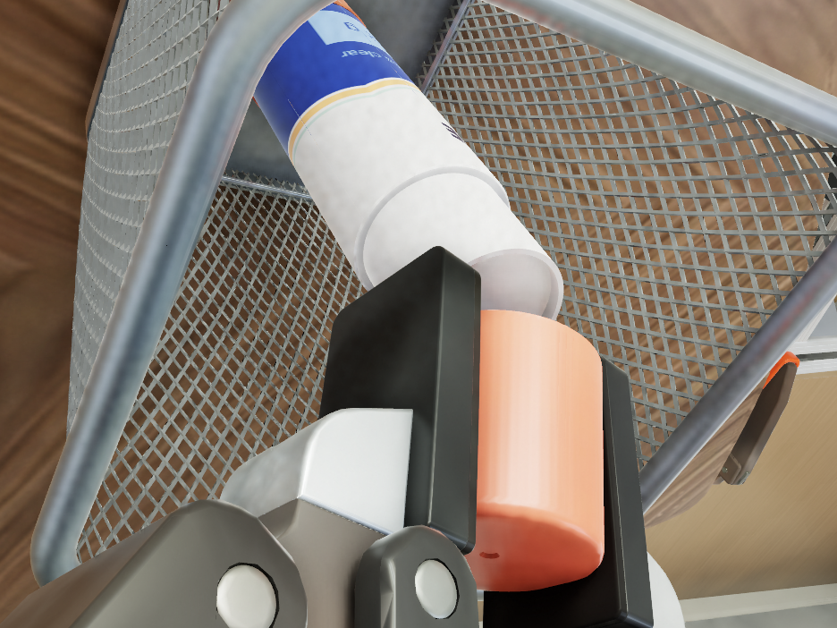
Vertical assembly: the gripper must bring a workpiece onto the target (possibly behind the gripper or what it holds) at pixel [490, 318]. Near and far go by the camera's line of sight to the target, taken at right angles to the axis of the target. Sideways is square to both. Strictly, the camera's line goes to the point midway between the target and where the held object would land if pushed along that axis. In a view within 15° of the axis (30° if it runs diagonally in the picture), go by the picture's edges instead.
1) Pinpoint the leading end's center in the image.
[499, 367]
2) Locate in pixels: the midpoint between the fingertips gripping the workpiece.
[483, 342]
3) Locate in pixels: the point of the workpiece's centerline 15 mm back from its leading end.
[494, 470]
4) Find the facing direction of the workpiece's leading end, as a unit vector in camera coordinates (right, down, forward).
[0.09, -0.83, 0.56]
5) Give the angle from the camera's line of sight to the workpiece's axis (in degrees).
58
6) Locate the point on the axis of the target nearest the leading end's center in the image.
[515, 353]
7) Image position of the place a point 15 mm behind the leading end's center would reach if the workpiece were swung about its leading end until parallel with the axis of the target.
[554, 448]
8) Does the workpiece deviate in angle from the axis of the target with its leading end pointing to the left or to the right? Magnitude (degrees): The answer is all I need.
31° right
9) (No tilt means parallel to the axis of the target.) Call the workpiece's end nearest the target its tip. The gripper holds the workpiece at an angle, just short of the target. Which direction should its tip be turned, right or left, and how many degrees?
Left, 31 degrees
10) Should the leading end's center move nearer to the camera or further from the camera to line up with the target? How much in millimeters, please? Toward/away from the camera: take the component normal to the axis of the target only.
0.5 mm nearer
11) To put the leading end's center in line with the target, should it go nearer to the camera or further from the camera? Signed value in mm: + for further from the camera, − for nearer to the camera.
-0.5
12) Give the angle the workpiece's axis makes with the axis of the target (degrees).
31
